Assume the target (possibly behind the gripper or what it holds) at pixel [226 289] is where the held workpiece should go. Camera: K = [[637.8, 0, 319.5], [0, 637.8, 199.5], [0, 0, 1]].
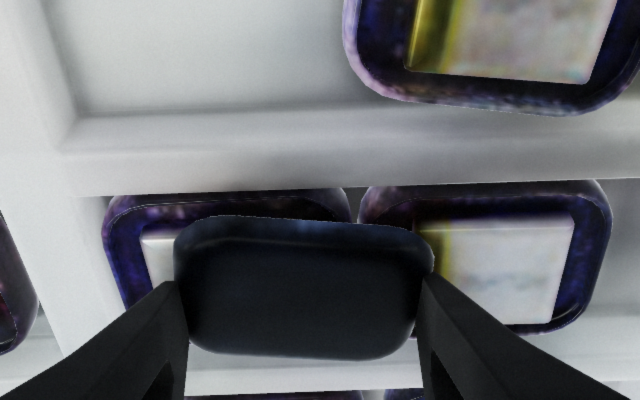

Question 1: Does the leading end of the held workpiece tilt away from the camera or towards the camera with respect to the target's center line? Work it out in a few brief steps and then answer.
Leading end at (300, 292)
10 mm back along its center line: (299, 337)
If it were straight, that would be at (299, 332)
The difference has a component of 5.0 px away from the camera
At about 3.94 px/mm, that's 5.0 / 3.94 = 1.3 mm
Its back end leans asin(1.3 / 10) = 7° that way, so its leading end points towards the camera
So: Towards
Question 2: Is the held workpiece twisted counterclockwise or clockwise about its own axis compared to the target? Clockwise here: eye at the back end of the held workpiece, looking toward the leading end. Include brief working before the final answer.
Across its leading end, its midline runs from (174, 285) to (422, 299)
Matched to the target, that would run from (177, 297) to (424, 286)
So it's rolled about 9° clockwise
So: Clockwise
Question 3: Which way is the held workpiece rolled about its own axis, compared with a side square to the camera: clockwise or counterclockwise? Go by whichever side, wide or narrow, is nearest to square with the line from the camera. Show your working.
Across its leading end, its midline runs from (174, 285) to (422, 299)
Square to the camera, that would run from (175, 291) to (423, 293)
So it's rolled about 4° clockwise
So: Clockwise
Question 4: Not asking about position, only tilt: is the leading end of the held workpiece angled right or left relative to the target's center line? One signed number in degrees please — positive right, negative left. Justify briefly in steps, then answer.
Leading end at (300, 292)
10 mm back along its center line: (299, 337)
If it were straight, that would be at (299, 332)
The difference has a component of 1.2 px right
At about 5.72 px/mm, that's 1.2 / 5.72 = 0.2 mm
Its back end leans asin(0.2 / 10) = 1° that way, so its leading end points left
So: -1
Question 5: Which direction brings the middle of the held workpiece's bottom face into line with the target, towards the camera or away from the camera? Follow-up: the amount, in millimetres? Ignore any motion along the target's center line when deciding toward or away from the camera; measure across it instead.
Away, 4.2 mm
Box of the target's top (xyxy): [136, 231, 306, 339]
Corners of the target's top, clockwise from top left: (136, 239), (297, 231), (306, 333), (164, 339)
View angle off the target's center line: 45 deg
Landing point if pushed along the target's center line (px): (300, 279)
